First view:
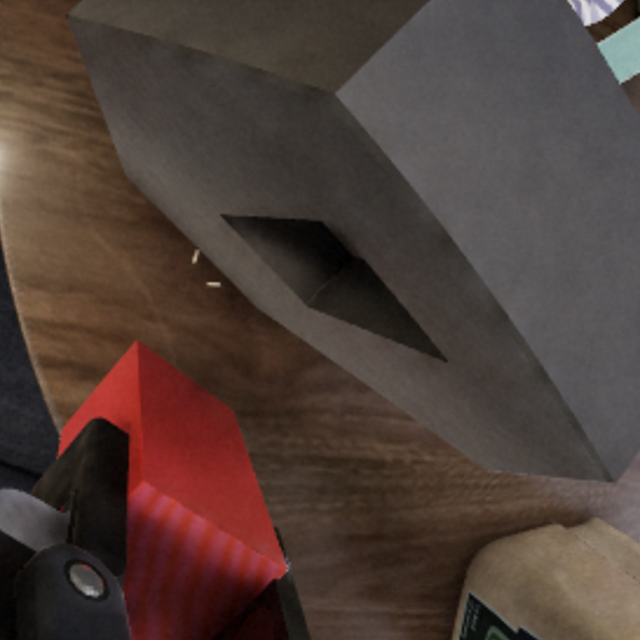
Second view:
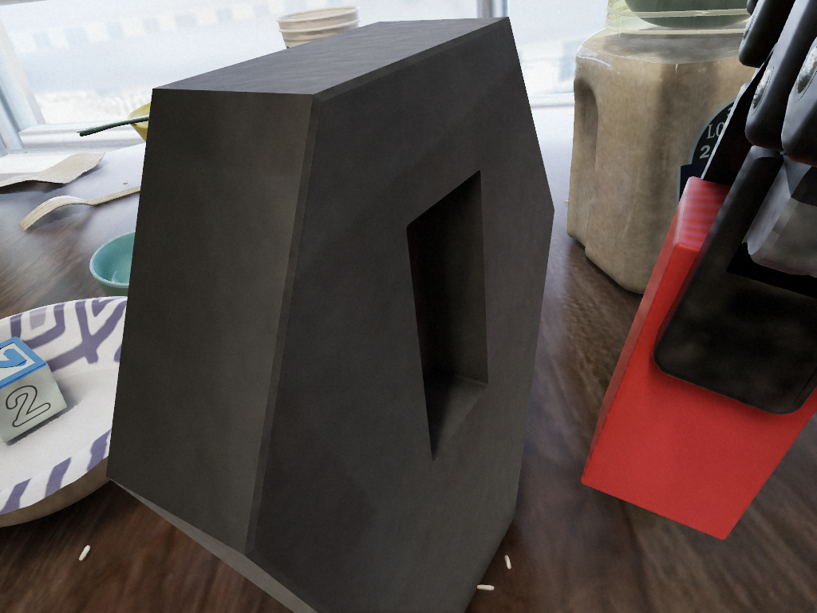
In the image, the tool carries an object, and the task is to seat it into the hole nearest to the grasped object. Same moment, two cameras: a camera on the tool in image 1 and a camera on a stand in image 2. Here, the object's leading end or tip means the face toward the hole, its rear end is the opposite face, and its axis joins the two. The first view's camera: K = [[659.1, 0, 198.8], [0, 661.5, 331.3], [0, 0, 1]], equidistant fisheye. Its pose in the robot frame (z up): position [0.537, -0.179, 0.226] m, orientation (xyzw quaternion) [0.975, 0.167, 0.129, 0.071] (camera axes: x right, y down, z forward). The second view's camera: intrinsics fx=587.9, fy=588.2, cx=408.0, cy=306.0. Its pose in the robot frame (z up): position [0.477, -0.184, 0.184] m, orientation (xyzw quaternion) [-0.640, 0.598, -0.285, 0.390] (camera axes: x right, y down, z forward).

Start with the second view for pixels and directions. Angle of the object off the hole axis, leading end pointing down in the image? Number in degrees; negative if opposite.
-5
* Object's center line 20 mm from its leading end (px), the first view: [135, 506]

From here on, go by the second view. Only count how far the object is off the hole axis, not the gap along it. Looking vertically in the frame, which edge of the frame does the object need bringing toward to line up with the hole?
The bottom edge

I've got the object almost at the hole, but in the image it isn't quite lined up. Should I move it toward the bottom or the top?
bottom
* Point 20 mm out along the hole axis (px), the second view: [538, 342]
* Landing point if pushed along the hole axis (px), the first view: [335, 291]
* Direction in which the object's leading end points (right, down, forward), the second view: [-0.90, -0.31, 0.30]

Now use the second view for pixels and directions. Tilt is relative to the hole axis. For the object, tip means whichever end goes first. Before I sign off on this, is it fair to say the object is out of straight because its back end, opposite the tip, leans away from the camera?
Yes

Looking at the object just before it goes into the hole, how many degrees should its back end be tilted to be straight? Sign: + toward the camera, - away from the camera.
+11°
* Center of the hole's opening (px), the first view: [316, 275]
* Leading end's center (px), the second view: [631, 338]
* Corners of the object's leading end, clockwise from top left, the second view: [689, 173], [675, 243], [578, 484], [603, 396]

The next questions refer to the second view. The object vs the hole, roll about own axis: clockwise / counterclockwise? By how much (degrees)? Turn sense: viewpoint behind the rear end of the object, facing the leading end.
0 degrees
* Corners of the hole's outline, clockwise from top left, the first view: [219, 214], [331, 221], [450, 364], [307, 306]
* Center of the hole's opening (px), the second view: [455, 321]

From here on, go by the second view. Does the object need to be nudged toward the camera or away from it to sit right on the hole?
Toward it
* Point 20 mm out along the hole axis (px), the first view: [246, 350]
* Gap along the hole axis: 37.7 mm
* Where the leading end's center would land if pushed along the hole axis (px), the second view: [462, 301]
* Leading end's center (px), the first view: [200, 436]
